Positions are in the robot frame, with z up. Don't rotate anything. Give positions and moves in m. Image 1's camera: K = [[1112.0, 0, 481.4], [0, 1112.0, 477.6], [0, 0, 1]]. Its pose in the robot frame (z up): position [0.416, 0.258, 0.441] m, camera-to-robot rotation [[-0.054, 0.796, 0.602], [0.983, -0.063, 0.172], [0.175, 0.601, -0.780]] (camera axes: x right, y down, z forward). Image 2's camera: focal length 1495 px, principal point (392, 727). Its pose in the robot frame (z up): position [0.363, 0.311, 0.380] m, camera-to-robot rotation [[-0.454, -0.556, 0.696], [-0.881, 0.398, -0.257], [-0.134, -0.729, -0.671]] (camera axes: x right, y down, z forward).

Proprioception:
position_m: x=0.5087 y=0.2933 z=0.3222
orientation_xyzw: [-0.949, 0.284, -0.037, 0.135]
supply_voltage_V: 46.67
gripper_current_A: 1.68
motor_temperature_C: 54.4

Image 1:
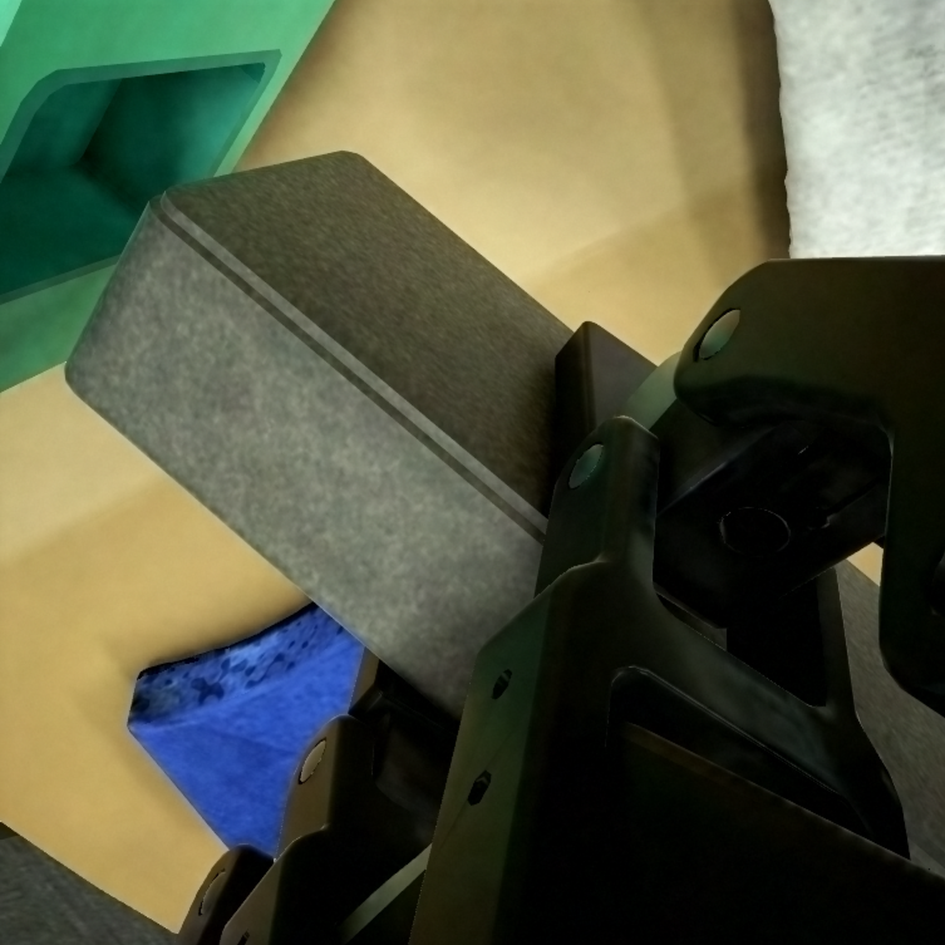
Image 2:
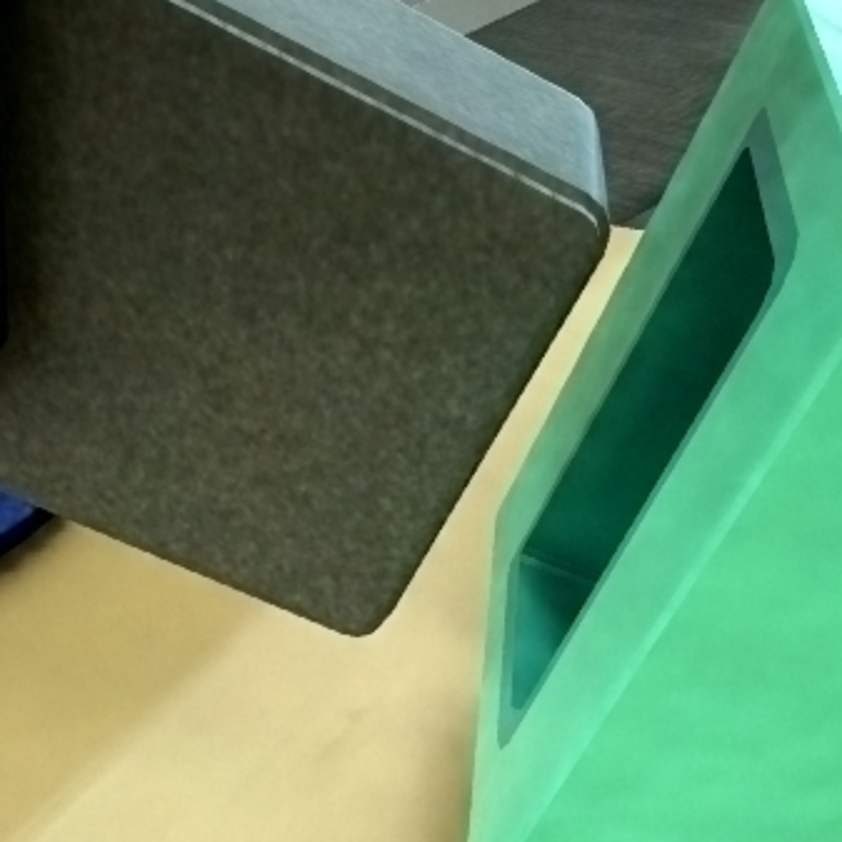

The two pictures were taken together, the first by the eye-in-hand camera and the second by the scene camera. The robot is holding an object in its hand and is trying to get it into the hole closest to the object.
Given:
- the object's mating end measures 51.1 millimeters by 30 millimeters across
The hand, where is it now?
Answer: x=0.5087 y=0.2933 z=0.3222
